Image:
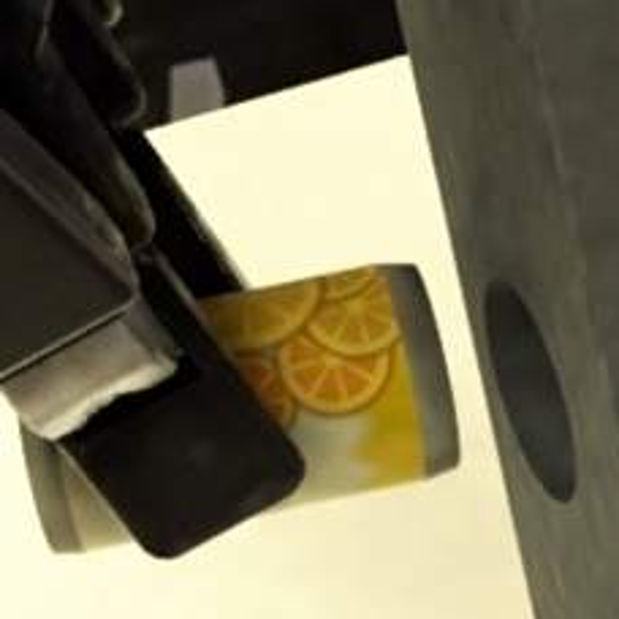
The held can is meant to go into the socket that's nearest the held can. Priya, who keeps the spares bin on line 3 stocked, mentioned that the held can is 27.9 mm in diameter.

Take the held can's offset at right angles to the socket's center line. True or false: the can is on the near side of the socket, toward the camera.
False

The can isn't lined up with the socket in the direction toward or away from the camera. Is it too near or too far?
Too far

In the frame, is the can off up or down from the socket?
up

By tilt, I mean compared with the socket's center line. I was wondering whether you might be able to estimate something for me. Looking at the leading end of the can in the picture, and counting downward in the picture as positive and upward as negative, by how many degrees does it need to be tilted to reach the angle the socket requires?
-4.7°

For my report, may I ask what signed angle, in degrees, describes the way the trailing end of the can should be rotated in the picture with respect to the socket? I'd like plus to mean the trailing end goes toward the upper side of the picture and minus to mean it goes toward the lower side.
-4.7°

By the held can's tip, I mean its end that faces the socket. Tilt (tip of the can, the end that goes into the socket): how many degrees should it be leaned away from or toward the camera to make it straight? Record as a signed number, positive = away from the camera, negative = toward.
6.2°
